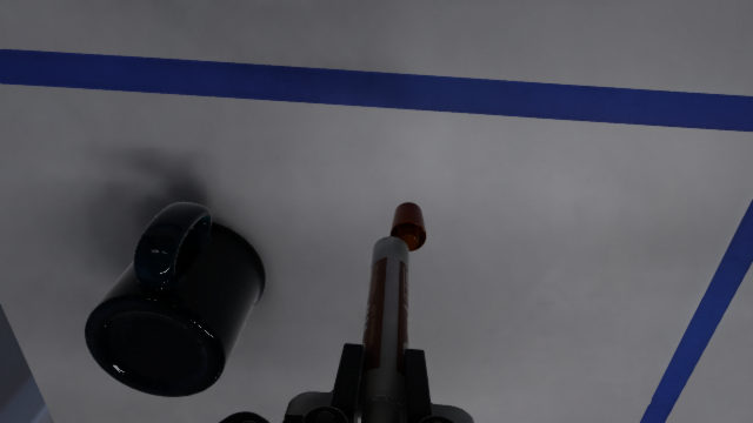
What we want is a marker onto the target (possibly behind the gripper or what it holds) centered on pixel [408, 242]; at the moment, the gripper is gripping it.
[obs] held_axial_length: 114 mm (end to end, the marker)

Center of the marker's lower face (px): [390, 251]
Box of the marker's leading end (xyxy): [373, 236, 408, 266]
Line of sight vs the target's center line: 33.4 deg
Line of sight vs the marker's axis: 33.9 deg
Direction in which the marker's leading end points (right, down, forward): [0.06, -0.49, 0.87]
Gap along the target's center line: 5 mm
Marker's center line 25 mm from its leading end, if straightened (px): [389, 283]
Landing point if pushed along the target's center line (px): [391, 245]
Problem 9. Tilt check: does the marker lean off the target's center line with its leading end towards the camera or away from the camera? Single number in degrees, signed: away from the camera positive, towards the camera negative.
+0.6
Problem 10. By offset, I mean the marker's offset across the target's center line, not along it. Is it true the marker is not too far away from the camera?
No
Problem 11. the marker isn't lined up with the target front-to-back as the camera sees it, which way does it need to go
forward, toward the camera
